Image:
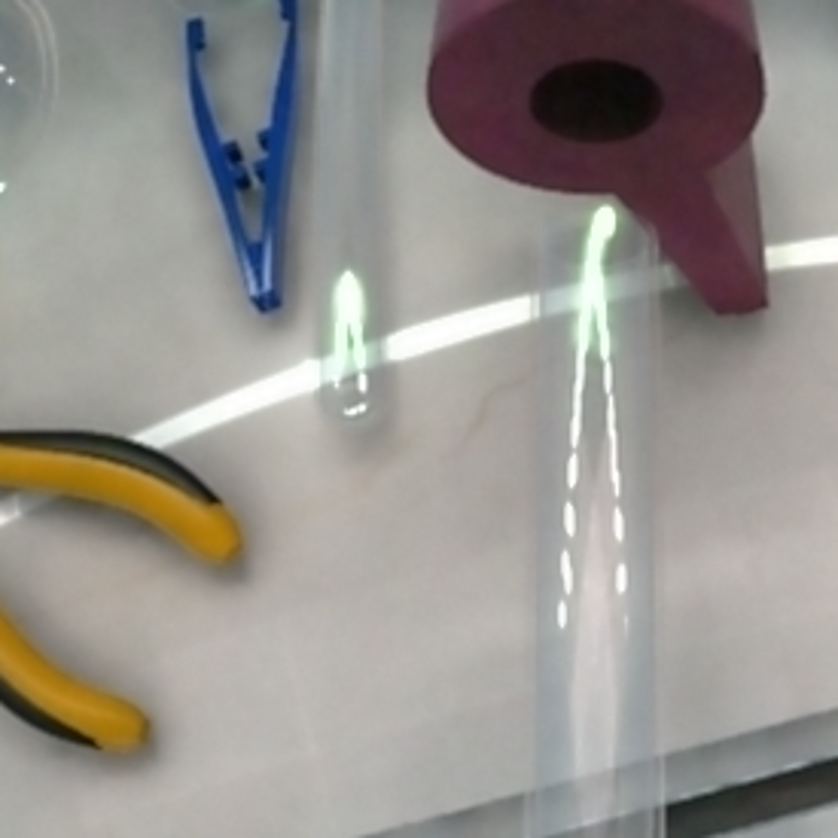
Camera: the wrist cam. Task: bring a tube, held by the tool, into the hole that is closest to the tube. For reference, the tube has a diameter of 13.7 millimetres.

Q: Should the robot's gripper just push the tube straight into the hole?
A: Yes. It's lined up and straight, so guide it straight in.
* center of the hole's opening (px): (596, 103)
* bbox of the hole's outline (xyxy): [528, 59, 663, 143]
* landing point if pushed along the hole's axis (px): (592, 100)
